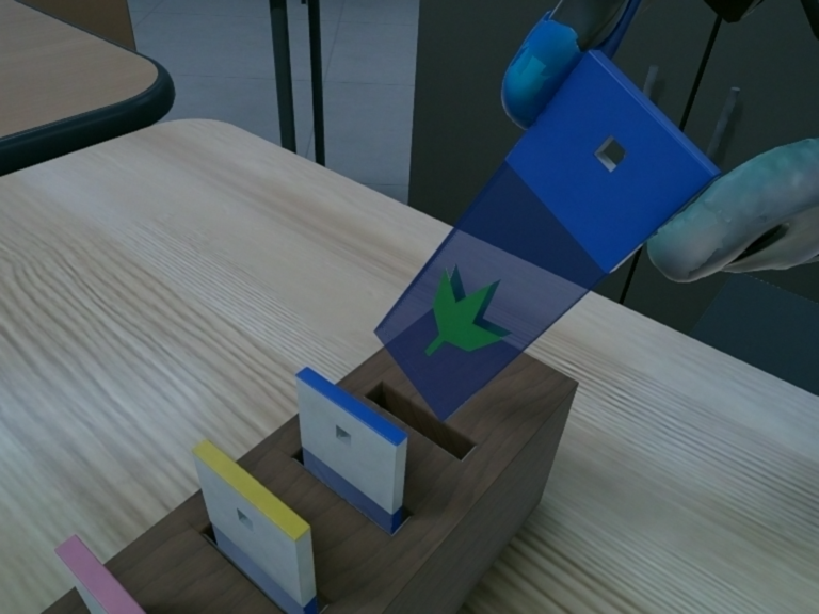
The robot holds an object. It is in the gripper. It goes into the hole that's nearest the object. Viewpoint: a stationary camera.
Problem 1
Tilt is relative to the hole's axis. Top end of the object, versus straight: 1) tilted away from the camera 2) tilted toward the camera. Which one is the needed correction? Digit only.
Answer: 1
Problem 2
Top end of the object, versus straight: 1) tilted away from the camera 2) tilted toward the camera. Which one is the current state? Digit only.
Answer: 2
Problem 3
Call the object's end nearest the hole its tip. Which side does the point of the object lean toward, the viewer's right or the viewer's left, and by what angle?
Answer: The viewer's left, 24.9°
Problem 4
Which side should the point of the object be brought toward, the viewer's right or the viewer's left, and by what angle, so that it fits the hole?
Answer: The viewer's right, 24.9°
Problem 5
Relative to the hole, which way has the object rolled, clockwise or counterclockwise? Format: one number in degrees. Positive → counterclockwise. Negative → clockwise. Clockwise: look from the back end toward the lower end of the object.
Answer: -6.2
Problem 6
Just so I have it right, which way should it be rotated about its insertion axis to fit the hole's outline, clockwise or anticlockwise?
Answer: Anticlockwise
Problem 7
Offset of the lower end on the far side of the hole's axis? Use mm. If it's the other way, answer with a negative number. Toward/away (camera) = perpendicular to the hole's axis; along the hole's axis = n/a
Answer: 1.4
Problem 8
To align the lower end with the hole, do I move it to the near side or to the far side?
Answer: Near side
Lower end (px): (410, 373)
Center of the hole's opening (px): (420, 419)
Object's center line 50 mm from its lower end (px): (545, 228)
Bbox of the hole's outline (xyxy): [365, 381, 478, 460]
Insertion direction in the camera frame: [-0.05, 0.77, 0.64]
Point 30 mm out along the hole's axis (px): (429, 323)
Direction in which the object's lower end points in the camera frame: [-0.46, 0.57, 0.68]
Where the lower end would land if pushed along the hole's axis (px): (407, 413)
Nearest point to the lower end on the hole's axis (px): (423, 379)
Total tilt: 26.1°
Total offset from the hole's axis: 3.4 mm
